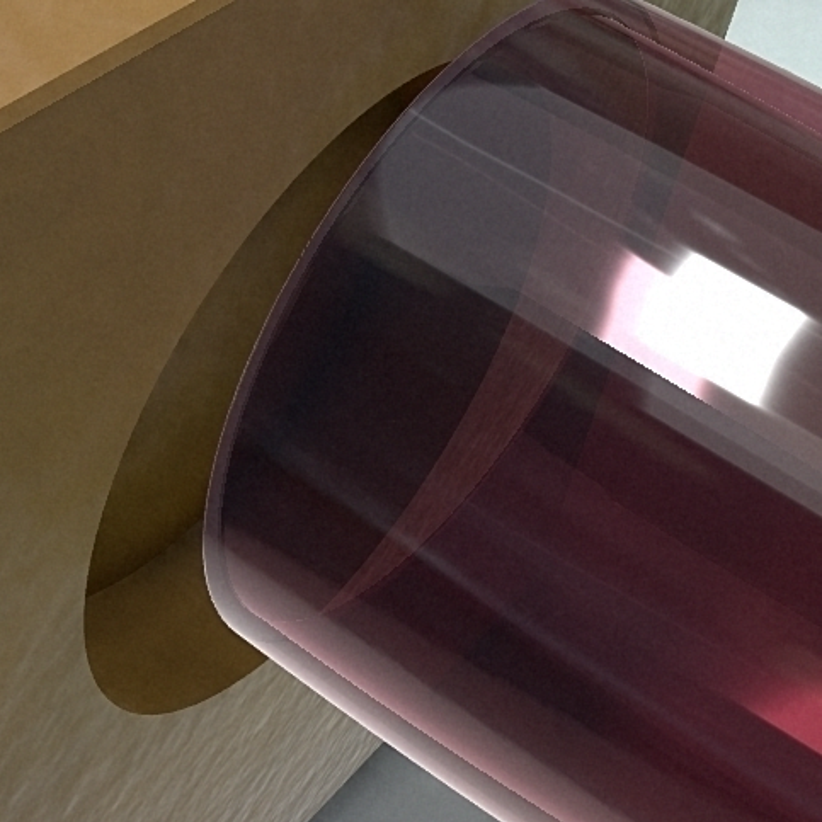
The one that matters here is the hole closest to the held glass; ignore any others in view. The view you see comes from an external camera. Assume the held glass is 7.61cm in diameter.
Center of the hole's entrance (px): [339, 408]
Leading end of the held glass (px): [448, 340]
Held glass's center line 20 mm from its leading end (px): [605, 435]
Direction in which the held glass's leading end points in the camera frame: [-0.75, -0.53, 0.40]
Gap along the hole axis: 5 mm
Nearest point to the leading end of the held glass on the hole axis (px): [377, 432]
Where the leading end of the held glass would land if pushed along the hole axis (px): [409, 317]
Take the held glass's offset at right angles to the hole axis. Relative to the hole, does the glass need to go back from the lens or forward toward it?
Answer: Forward toward the lens, 4 mm.
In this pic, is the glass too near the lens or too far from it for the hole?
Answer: Too far
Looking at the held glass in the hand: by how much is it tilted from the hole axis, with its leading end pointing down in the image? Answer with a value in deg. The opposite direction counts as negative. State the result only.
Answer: -1
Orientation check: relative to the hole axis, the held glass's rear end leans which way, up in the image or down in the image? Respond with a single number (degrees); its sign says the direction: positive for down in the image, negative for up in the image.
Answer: +1
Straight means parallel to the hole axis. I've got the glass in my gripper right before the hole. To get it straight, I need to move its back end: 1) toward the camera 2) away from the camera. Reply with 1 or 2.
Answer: 2
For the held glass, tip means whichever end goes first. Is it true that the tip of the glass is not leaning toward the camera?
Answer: Yes
